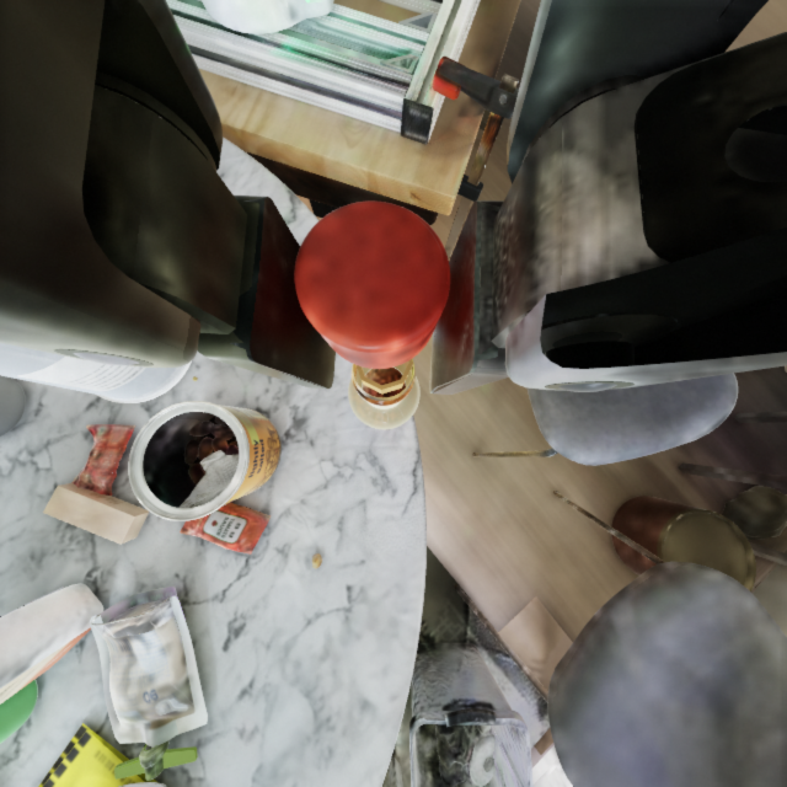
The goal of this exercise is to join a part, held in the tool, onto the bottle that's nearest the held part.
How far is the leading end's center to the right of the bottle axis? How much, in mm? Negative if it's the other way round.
-0.8

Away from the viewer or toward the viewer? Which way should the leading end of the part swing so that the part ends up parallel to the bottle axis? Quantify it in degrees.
Toward, 1°

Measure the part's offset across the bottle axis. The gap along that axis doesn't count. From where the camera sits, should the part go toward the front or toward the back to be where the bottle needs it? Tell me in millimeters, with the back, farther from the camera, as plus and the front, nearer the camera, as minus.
-1.6 mm

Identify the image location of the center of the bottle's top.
(384, 360)

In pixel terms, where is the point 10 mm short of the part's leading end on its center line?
(375, 283)

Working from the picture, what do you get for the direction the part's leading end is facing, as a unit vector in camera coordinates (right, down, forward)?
[-0.02, 0.12, 0.99]

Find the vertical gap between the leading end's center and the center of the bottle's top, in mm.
32.9 mm

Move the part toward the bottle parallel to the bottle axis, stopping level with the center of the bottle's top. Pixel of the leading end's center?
(381, 356)

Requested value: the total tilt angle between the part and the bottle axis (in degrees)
1°
